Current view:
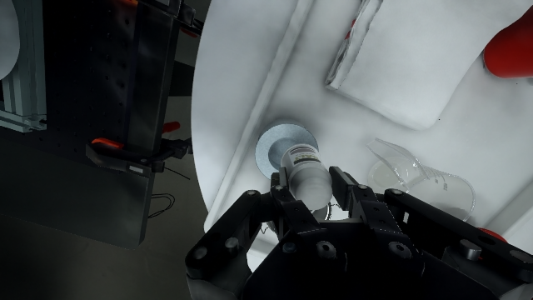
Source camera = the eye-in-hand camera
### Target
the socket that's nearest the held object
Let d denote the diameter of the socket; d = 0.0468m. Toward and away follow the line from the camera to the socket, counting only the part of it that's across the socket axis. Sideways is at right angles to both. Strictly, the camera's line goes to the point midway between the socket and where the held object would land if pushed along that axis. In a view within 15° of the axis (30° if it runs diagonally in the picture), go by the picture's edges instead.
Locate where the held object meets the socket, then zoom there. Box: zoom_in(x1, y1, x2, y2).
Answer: zoom_in(220, 110, 320, 210)
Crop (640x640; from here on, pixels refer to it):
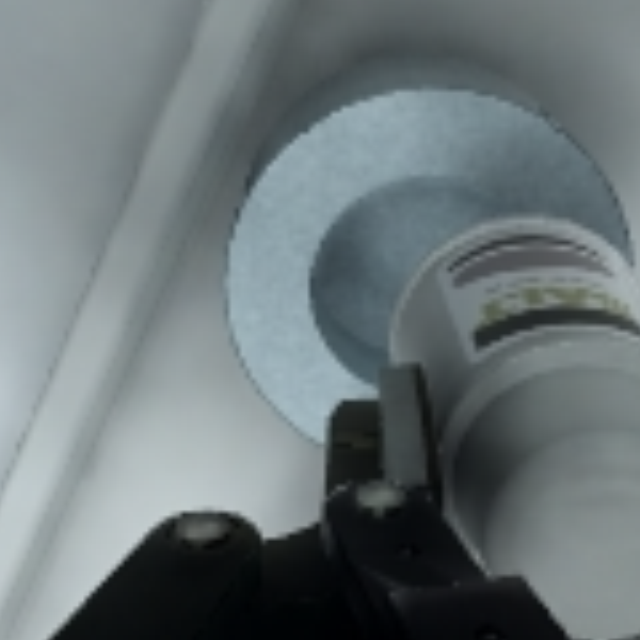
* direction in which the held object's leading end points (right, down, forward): [0.03, -0.30, 0.95]
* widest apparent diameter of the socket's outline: 237 px
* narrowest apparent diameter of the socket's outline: 221 px

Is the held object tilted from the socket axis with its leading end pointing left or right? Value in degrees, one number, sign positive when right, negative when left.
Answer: 0
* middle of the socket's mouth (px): [427, 290]
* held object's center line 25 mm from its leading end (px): [542, 396]
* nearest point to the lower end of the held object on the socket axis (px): [438, 335]
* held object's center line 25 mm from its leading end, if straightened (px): [543, 395]

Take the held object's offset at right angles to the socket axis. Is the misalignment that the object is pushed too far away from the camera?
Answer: Yes
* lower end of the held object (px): [518, 337]
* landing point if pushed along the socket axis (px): [498, 292]
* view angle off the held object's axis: 23°
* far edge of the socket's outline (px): [462, 392]
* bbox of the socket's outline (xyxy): [309, 175, 544, 397]
